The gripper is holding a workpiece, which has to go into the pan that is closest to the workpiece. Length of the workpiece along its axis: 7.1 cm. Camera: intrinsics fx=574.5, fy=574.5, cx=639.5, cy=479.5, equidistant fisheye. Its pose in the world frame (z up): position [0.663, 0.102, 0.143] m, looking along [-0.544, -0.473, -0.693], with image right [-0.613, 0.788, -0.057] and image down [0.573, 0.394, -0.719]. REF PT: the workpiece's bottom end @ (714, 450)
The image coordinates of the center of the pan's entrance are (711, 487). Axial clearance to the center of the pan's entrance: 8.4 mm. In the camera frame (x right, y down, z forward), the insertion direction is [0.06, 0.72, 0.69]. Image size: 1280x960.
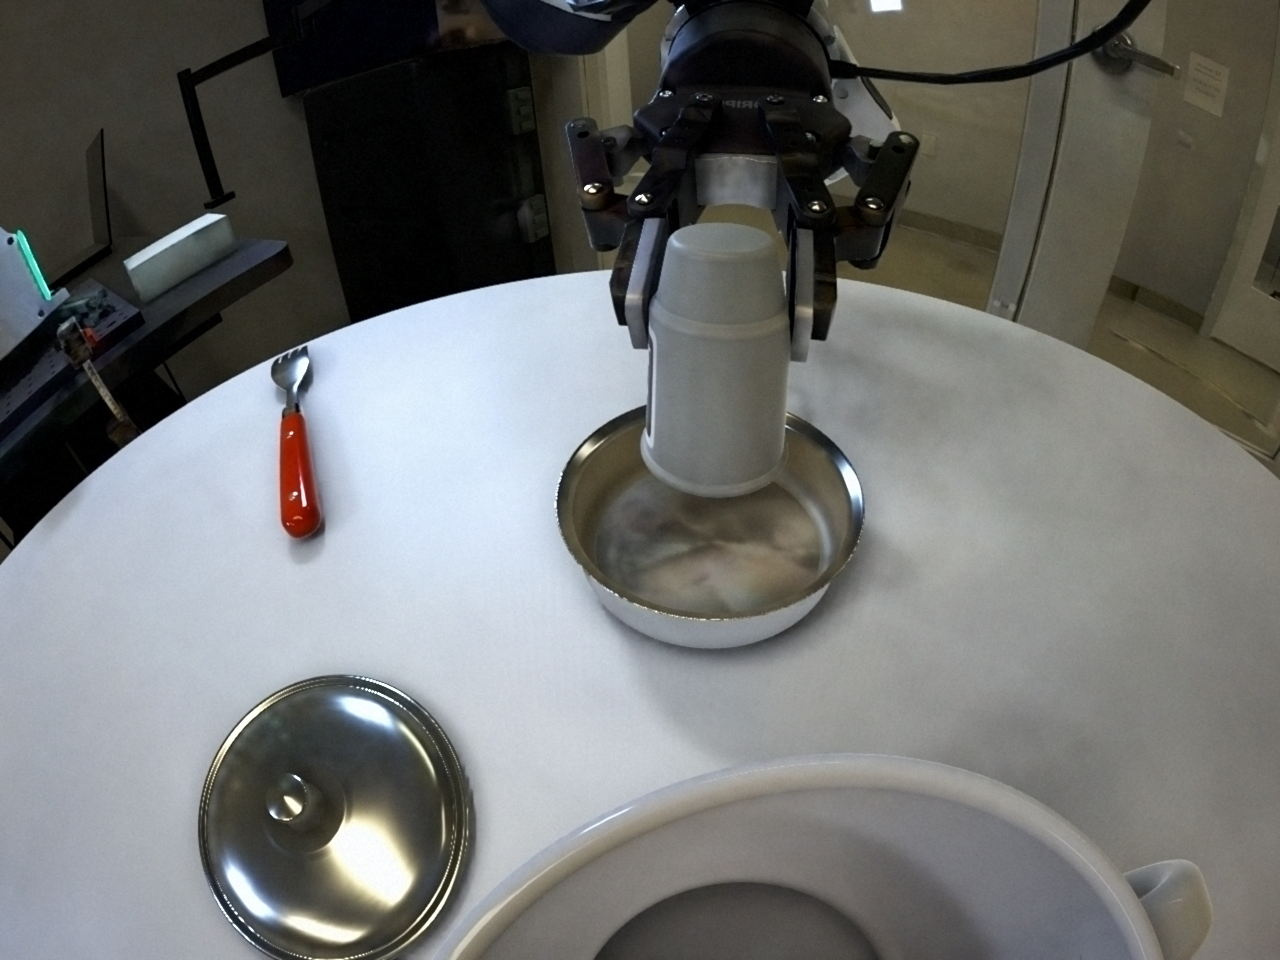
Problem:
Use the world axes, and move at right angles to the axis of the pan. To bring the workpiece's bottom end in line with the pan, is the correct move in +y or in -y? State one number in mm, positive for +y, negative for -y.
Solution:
3.7

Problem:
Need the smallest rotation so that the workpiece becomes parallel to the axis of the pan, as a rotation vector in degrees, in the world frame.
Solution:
[0, 2, 0]

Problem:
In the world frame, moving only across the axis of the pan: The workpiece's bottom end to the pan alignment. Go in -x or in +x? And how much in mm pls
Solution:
+x, 7.1 mm

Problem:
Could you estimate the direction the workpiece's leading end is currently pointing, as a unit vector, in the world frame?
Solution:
[0.04, 0.00, -1.00]

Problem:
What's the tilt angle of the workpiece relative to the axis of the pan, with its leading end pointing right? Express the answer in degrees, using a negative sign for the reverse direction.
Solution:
-1

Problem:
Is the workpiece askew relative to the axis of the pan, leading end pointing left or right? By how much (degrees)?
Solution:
Left, 1°

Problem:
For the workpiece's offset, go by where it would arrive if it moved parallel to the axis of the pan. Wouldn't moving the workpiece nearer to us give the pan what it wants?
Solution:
Yes

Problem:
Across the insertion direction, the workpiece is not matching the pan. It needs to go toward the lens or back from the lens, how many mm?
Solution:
Toward the lens, 7.9 mm.

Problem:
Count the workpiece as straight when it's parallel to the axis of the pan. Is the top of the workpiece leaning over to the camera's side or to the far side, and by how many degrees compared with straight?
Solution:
To the far side, 2 degrees.
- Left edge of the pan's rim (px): (563, 480)
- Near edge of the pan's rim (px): (704, 616)
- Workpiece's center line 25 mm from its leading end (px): (717, 384)
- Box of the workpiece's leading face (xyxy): [642, 409, 785, 500]
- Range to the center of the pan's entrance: 18.3 cm
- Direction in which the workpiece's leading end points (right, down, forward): [0.03, 0.74, 0.67]
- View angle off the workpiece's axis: 51°
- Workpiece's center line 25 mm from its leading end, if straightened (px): (716, 385)
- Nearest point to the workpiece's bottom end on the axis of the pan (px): (711, 467)
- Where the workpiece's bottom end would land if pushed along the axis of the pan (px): (713, 470)
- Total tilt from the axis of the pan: 2°
